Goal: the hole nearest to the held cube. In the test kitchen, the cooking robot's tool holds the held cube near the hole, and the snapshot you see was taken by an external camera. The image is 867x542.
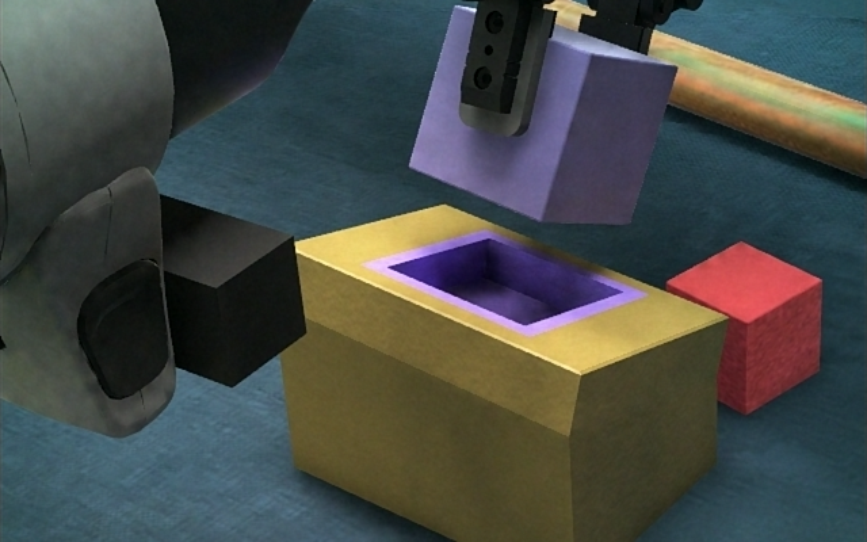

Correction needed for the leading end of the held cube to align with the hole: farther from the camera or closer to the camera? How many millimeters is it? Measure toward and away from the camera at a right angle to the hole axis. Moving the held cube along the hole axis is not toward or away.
closer, 18.6 mm

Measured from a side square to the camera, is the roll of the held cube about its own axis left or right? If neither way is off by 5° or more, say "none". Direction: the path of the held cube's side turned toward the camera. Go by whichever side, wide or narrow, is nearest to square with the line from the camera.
left

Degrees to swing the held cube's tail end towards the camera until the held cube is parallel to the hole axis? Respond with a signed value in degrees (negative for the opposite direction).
8

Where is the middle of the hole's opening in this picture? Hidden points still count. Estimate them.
[506, 279]

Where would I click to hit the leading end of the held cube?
[519, 196]

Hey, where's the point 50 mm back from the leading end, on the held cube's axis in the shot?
[567, 36]

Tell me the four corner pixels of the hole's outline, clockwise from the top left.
[386, 267], [489, 238], [624, 292], [525, 326]

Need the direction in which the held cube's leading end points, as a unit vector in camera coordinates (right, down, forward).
[-0.27, 0.94, 0.20]

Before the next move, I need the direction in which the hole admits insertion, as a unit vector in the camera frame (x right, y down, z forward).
[-0.15, 0.93, 0.34]

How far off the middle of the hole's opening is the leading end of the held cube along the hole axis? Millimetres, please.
20.1 mm

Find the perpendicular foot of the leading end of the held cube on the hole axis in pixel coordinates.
[517, 215]

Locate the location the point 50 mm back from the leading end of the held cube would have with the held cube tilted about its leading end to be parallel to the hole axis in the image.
[548, 35]
